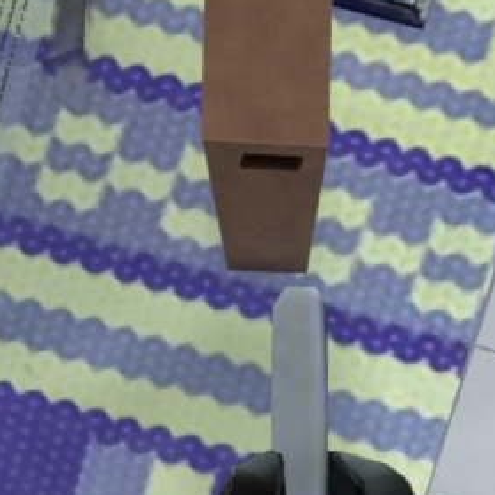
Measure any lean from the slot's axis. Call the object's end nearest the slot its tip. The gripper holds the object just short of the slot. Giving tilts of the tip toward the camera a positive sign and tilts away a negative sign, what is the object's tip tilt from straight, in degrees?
+9°
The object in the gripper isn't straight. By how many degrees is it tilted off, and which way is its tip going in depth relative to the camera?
9°, tip toward the camera
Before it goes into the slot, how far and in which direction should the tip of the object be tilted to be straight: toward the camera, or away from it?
9° away from the camera
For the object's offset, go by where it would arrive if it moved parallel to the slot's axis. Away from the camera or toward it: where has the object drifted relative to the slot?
Toward it
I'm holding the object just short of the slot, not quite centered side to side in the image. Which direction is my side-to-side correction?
Leftward.
